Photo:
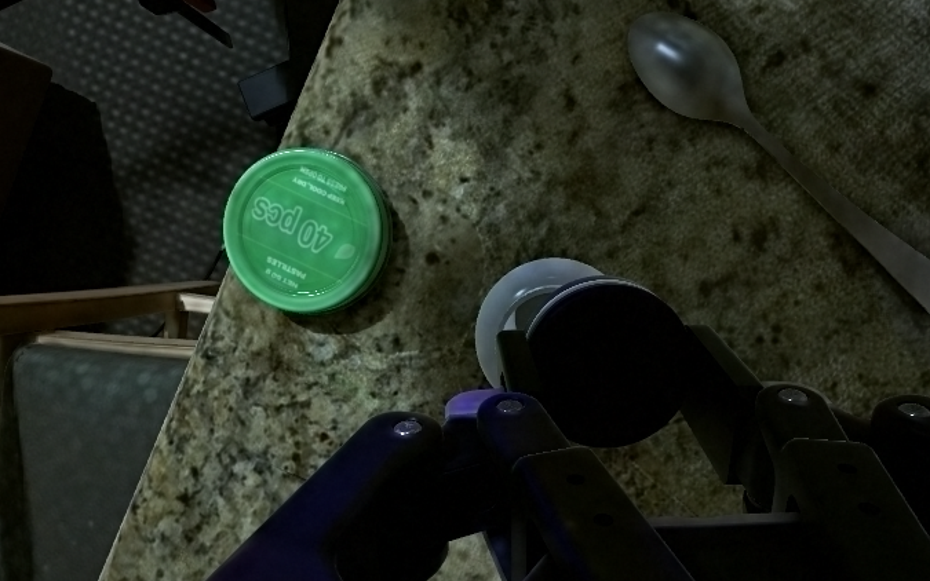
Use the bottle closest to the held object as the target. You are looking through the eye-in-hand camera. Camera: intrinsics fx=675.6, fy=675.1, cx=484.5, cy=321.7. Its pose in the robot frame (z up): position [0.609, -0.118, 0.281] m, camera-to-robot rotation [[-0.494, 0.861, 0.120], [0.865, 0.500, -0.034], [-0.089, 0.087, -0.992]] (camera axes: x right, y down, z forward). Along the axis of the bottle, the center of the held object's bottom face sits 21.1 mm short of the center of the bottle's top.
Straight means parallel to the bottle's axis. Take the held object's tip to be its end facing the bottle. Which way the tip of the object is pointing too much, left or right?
It points too much to the left.

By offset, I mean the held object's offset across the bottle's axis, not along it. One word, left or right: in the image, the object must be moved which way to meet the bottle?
left

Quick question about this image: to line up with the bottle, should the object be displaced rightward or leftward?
It should be displaced leftward.

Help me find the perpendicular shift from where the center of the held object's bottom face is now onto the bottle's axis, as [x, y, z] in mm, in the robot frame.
[6.1, -8.7, 0.0]

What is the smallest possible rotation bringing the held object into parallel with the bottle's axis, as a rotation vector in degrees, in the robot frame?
[10, -4, 0]

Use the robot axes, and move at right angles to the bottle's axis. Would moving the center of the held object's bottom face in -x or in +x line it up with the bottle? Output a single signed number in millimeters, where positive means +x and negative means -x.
6.1

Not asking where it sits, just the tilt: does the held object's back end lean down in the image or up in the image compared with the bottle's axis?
Down

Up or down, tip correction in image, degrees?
Down 8.5°

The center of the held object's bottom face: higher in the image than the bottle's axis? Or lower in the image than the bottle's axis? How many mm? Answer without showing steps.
Higher, 1.0 mm

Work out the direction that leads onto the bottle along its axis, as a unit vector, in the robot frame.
[0.00, 0.00, -1.00]
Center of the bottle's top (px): (555, 346)
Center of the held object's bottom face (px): (598, 353)
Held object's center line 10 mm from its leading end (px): (606, 365)
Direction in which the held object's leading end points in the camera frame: [-0.03, -0.23, 0.97]
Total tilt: 11.0 deg
